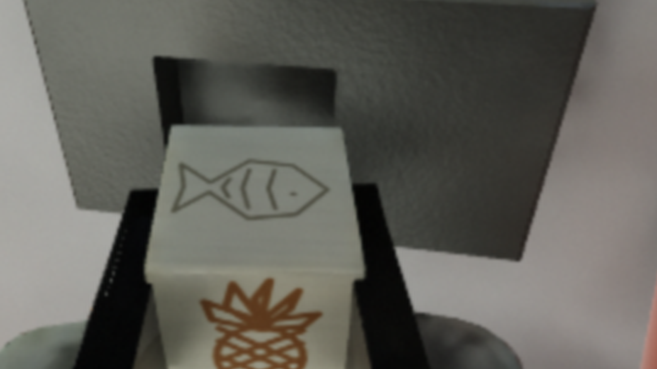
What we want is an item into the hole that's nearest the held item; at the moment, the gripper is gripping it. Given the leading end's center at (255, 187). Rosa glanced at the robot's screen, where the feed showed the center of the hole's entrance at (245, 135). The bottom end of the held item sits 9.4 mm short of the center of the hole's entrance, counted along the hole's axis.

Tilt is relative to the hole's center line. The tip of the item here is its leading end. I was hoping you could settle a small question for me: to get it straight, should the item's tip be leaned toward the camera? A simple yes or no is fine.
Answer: Yes

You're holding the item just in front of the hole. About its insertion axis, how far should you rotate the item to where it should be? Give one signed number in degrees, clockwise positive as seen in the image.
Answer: -2°

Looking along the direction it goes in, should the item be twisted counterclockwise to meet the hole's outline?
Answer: Yes.

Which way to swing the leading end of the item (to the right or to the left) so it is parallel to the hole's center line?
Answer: right

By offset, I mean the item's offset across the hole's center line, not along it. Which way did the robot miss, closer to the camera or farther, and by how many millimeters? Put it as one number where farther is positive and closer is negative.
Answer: +3.6 mm

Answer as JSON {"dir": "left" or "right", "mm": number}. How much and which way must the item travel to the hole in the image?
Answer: {"dir": "left", "mm": 4.5}
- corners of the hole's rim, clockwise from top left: (151, 55), (336, 69), (330, 206), (170, 189)
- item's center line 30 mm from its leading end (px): (254, 333)
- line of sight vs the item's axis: 45 deg
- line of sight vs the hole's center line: 42 deg
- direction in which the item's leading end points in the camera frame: [0.01, -0.54, 0.84]
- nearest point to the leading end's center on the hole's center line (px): (235, 167)
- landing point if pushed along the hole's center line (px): (263, 154)
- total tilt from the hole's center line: 10 deg
